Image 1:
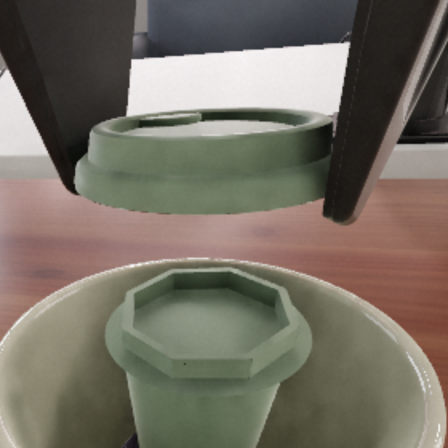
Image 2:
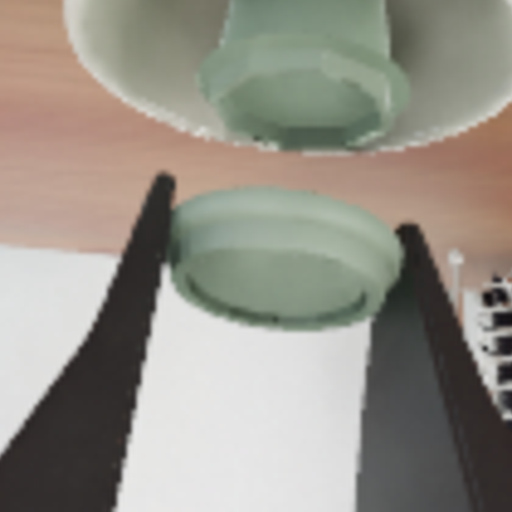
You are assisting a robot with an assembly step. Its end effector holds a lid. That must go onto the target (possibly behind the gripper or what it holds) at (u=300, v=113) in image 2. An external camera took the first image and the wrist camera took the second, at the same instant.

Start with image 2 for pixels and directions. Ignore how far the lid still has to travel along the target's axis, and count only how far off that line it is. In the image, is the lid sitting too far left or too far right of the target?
Left
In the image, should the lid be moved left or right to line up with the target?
Right
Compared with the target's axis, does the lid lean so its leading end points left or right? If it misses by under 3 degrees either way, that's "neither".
neither
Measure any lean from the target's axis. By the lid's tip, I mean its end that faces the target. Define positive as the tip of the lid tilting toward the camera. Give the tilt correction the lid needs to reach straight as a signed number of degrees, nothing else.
6
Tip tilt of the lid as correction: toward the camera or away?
As correction, the tip should be tilted 6° toward the camera.
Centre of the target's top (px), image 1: (205, 307)
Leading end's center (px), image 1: (201, 179)
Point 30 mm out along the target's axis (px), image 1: (221, 109)
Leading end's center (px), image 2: (278, 244)
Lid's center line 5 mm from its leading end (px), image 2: (276, 277)
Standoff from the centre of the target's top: 21 mm
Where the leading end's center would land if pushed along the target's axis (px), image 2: (288, 114)
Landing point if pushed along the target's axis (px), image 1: (193, 308)
